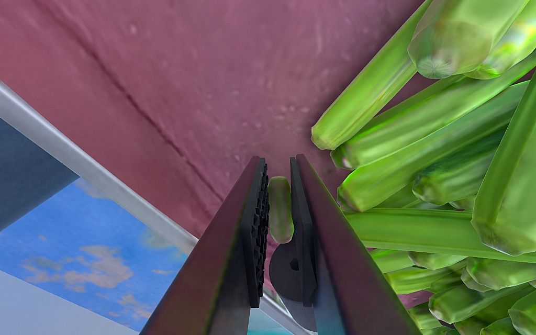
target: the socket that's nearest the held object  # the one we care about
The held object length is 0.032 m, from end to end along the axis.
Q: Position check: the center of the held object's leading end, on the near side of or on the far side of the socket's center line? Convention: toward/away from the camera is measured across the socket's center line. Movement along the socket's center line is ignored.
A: Far side

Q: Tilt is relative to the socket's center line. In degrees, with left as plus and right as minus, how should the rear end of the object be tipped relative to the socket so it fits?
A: +16°

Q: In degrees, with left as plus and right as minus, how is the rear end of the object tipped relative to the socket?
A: -16°

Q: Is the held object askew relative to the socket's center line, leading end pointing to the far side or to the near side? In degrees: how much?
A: 8 degrees to the near side

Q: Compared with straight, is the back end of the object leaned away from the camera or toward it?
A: Away from the camera
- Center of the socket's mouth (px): (303, 262)
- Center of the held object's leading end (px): (283, 239)
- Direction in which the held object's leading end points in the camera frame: [0.13, 0.94, 0.31]

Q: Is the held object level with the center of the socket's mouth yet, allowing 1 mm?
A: No
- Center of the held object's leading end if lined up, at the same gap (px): (295, 244)
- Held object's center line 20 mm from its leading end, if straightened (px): (268, 209)
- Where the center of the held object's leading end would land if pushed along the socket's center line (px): (291, 256)
